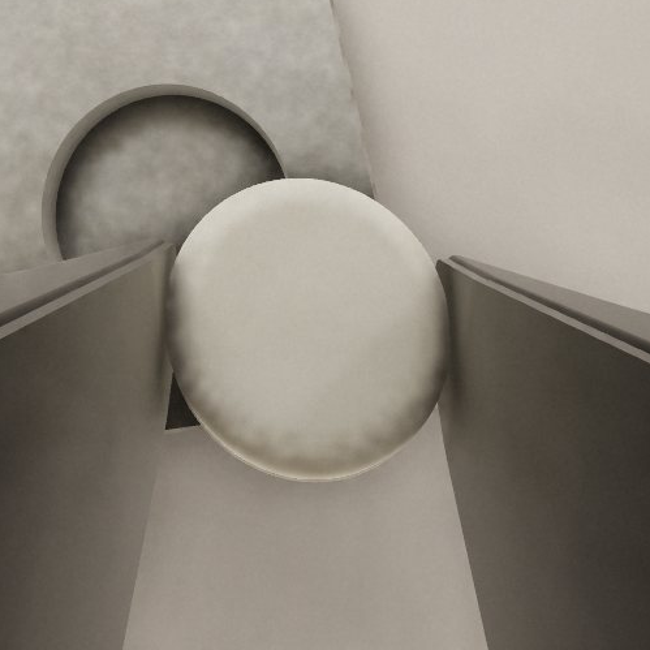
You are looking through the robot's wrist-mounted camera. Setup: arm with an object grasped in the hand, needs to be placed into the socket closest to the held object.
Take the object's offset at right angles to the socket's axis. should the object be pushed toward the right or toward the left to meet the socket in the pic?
toward the left

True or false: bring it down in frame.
False

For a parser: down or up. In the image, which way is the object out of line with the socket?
down

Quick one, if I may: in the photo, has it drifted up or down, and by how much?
Down, 13.2 mm

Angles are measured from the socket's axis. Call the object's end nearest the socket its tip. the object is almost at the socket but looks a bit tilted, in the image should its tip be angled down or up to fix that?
its tip should be angled up.

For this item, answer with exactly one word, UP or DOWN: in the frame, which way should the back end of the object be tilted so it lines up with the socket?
DOWN

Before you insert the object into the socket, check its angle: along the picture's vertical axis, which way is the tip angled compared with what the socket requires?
Down
